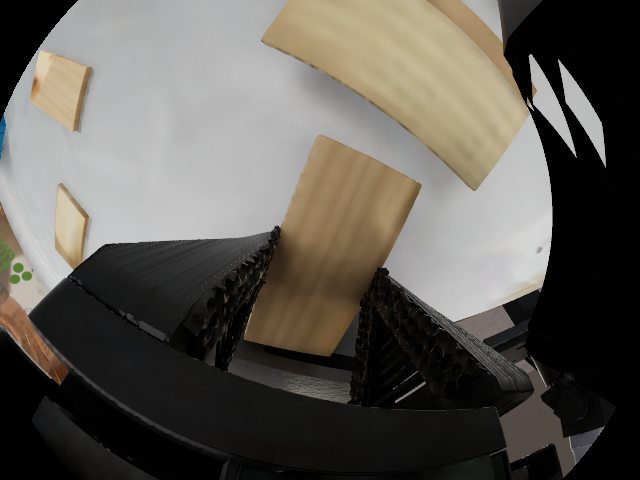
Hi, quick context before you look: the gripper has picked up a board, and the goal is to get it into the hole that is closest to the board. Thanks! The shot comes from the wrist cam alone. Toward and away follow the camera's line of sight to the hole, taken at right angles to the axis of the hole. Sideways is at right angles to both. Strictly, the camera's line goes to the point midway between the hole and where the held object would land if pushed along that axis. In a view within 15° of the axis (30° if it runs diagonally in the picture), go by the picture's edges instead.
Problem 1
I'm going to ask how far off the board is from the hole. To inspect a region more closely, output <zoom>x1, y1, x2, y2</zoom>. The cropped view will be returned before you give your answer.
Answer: <zoom>170, 120, 460, 410</zoom>
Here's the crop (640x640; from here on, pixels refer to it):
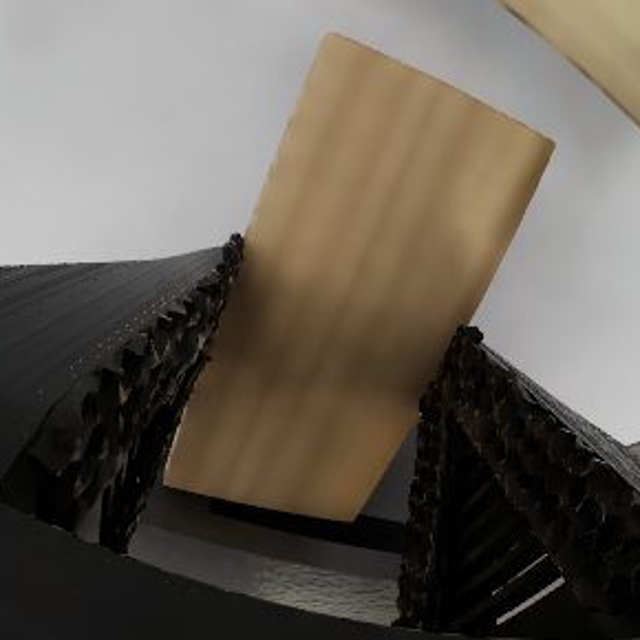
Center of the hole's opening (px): (313, 520)
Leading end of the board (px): (260, 499)
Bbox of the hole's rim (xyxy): [207, 477, 407, 555]
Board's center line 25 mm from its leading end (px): (297, 423)
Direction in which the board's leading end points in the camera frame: [-0.38, 0.88, 0.28]
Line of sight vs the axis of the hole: 36°
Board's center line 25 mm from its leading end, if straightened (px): (296, 442)
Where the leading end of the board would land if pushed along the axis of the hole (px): (259, 502)

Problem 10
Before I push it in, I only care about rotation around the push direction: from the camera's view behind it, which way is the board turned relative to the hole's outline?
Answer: Counterclockwise

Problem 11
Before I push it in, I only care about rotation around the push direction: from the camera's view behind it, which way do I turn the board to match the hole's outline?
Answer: Clockwise

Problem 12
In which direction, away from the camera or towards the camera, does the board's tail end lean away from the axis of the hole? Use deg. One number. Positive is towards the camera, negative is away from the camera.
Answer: -12

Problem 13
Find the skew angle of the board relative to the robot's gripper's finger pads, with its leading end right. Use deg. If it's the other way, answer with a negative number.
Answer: 0

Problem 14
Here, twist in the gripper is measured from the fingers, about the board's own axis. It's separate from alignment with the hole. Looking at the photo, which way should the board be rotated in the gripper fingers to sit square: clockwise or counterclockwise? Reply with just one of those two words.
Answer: clockwise

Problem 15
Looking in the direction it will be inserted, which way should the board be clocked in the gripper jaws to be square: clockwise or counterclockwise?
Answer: Clockwise
